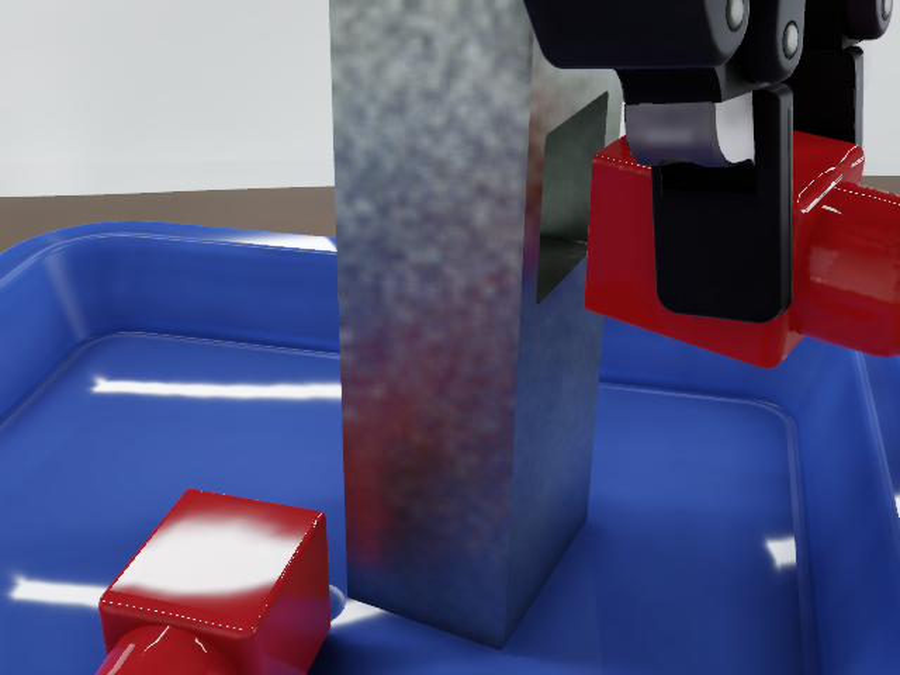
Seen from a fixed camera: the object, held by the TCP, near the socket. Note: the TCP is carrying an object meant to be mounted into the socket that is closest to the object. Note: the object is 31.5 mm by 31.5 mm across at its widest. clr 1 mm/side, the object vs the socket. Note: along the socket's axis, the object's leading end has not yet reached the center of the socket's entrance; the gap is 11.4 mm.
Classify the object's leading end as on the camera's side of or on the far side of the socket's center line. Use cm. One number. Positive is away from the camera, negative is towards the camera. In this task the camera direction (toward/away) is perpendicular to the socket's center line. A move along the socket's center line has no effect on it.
-0.05
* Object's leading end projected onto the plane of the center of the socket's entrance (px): (572, 195)

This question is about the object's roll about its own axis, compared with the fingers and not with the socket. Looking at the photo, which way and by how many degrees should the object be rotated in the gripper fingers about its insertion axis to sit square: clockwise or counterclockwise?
clockwise, 6°
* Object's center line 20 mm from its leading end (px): (727, 232)
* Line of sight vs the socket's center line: 72 degrees

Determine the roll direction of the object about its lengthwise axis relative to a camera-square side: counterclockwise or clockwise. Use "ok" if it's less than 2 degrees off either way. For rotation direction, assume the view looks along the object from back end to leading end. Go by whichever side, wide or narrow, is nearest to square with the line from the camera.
Counterclockwise

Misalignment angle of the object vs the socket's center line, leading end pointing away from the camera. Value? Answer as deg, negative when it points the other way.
9
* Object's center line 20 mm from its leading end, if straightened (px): (734, 224)
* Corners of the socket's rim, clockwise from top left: (545, 135), (609, 88), (596, 244), (535, 307)
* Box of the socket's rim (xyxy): [535, 88, 609, 307]
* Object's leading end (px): (629, 205)

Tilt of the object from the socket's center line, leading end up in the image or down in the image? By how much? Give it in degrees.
Up, 5 degrees
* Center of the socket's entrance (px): (573, 195)

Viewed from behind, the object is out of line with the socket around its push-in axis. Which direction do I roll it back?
Clockwise

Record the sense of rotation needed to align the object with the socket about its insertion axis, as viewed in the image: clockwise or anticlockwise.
clockwise
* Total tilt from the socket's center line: 10 degrees
